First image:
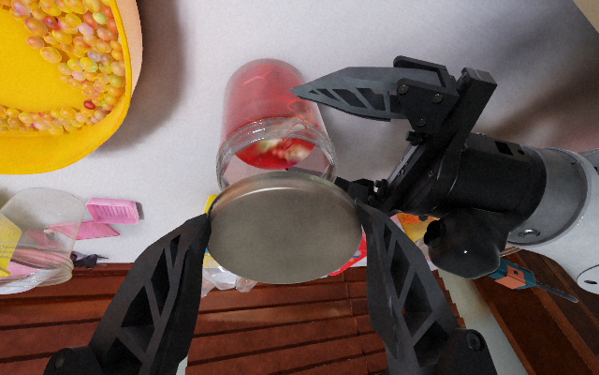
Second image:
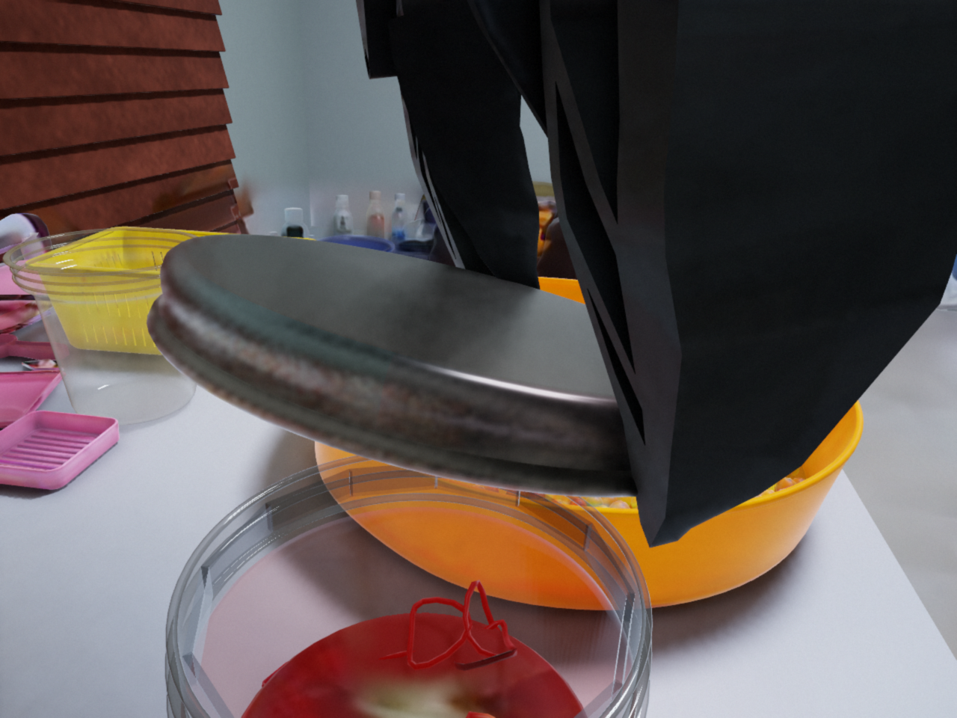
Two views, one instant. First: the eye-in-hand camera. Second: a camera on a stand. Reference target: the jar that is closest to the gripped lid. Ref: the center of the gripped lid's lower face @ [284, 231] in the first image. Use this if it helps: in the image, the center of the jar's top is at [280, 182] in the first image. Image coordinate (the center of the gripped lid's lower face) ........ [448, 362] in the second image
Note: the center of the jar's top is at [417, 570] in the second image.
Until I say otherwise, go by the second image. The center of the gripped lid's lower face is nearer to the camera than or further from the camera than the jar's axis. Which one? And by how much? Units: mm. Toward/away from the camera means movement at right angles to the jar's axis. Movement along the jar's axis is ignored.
Further, 2.2 mm

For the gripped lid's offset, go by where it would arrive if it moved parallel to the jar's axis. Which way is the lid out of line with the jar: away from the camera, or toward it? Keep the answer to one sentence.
It is out of line away from the camera.

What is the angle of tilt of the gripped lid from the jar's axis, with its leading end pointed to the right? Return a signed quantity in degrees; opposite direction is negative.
-12

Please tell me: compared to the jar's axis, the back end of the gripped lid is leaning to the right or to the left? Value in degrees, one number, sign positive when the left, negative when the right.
-12

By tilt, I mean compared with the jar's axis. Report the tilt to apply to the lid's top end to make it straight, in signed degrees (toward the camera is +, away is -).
+9°

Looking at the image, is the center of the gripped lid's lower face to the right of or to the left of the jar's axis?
Right

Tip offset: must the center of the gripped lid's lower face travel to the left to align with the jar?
Yes
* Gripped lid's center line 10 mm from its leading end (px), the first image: [284, 246]
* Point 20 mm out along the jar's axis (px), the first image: [283, 206]
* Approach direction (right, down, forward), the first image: [-0.16, -0.79, 0.59]
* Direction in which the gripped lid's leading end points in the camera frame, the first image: [-0.05, -0.64, 0.77]
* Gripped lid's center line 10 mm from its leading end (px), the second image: [463, 301]
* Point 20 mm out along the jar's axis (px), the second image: [418, 475]
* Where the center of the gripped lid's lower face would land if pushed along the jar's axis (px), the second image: [441, 562]
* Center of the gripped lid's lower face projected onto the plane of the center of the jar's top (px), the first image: [277, 178]
